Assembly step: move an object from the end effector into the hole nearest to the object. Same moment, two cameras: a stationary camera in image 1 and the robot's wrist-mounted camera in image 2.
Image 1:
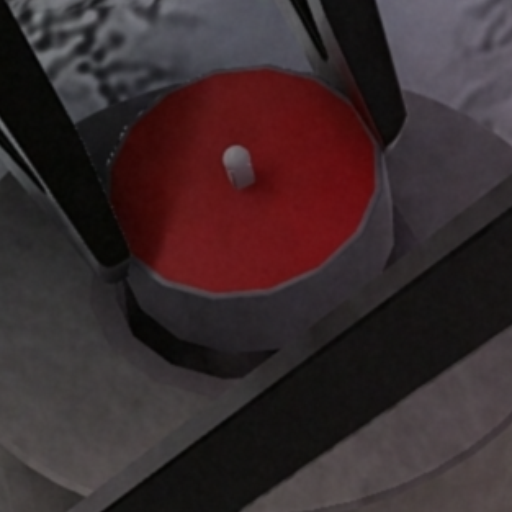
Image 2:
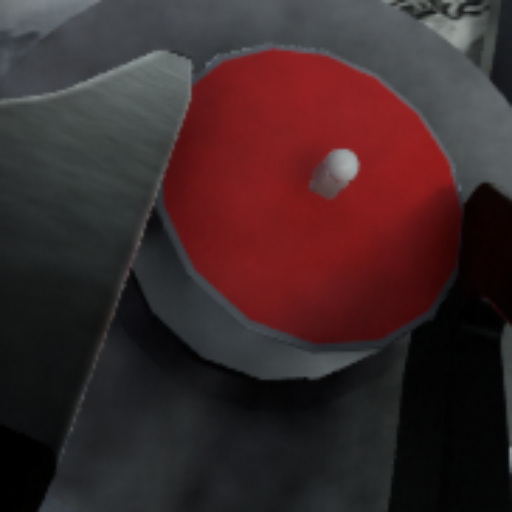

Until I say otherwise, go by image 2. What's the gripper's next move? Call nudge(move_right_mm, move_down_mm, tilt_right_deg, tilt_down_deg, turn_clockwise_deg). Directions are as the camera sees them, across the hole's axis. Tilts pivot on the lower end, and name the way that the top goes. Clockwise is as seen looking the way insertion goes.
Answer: nudge(1.5, -0.9, -11, 7, 0)
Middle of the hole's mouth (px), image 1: (256, 276)
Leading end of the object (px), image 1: (256, 234)
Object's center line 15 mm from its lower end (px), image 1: (240, 174)
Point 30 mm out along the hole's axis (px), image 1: (239, 115)
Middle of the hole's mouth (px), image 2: (276, 237)
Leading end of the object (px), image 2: (274, 231)
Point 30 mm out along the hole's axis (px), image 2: (336, 156)
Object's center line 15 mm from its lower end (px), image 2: (326, 180)
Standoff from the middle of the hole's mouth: 6.4 mm
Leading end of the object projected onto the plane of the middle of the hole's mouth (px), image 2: (265, 243)
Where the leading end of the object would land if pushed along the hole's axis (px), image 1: (260, 267)
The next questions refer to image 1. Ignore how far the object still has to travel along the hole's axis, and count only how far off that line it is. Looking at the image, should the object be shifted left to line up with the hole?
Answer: Yes
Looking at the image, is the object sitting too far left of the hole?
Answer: No
